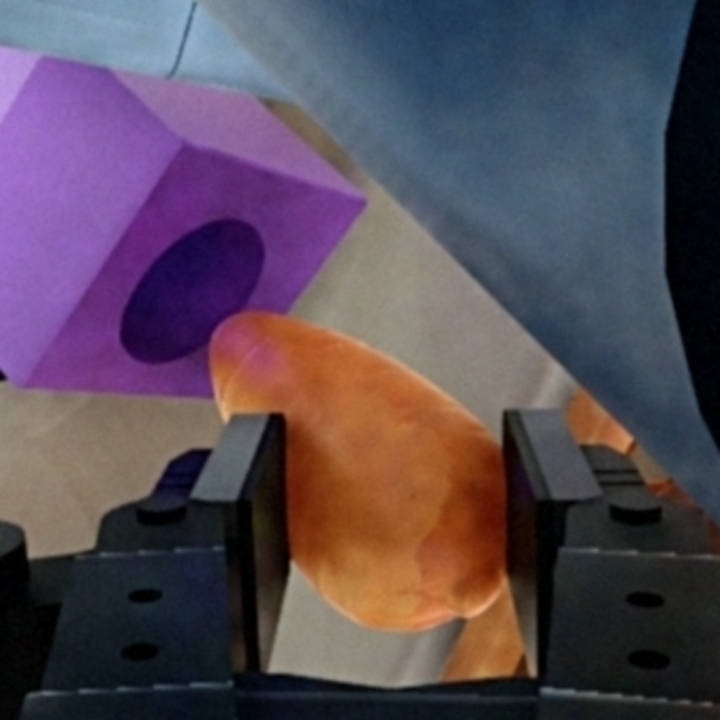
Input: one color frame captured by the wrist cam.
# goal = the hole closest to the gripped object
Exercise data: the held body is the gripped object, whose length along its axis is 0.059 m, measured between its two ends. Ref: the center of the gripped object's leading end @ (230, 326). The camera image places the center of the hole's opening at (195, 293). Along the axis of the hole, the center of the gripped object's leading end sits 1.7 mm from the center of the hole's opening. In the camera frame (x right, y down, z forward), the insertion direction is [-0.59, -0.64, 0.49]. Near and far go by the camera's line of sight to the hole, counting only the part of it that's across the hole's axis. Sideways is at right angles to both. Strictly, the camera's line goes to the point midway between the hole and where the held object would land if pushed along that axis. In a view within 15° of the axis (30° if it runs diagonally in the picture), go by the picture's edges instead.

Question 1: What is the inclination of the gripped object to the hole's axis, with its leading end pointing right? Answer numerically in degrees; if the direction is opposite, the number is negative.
+0.1

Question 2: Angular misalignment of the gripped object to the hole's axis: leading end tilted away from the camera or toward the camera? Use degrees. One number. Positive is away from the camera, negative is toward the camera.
+8.4

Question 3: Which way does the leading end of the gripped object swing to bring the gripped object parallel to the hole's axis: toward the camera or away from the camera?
toward

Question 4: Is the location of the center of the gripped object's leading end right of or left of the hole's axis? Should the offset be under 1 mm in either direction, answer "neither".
neither

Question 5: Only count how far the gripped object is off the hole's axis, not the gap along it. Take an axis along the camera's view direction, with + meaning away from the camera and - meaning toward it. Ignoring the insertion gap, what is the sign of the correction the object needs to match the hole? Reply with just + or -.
-

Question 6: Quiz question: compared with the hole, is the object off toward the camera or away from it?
Away from it

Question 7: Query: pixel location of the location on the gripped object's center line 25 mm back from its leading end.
(326, 428)

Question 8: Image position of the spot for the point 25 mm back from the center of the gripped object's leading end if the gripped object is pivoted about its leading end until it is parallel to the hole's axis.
(334, 436)

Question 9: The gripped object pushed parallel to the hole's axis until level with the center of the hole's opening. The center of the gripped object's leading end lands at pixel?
(223, 319)

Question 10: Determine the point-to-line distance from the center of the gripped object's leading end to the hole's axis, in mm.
11.3
